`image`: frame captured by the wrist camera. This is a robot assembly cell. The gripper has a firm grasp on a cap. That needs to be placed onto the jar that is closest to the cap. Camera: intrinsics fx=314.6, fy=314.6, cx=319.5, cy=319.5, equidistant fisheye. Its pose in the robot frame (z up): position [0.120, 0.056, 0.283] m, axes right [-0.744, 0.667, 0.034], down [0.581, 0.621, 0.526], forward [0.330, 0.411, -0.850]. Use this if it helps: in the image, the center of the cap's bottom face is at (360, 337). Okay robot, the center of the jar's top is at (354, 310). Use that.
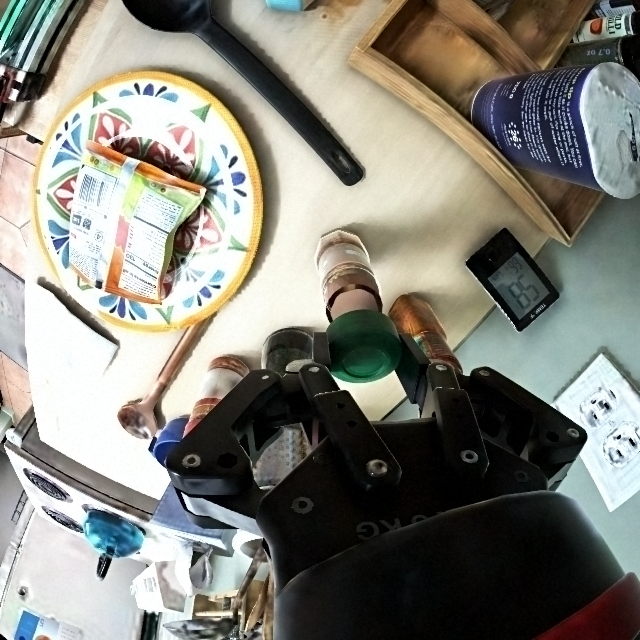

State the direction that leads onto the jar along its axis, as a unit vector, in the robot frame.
[0.00, 0.00, -1.00]

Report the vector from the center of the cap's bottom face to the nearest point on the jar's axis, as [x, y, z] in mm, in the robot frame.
[-1.3, -1.7, 0.0]

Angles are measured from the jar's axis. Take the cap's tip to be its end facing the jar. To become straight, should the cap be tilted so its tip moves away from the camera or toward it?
It should be tilted so its tip moves away from the camera.

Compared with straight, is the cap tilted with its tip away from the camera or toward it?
It's tilted with its tip toward the camera.

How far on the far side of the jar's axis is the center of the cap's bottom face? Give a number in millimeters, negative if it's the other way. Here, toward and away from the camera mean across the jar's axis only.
2.1

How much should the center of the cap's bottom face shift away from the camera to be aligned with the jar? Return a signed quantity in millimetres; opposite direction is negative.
-2.1

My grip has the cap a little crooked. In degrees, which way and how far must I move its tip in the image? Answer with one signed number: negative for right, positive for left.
3°

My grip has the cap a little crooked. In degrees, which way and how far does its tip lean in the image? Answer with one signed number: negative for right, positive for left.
-3°

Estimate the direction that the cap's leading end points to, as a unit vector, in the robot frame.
[-0.11, -0.10, -0.99]

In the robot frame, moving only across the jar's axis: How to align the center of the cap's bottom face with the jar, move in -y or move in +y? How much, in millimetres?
1.7 mm -y

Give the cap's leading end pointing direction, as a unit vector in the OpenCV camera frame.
[-0.02, -0.65, 0.76]

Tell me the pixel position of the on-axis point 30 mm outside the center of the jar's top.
(361, 338)

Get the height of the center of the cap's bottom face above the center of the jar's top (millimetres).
26.2

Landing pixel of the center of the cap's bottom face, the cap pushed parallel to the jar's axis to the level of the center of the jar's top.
(354, 313)

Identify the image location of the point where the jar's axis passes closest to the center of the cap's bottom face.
(360, 334)
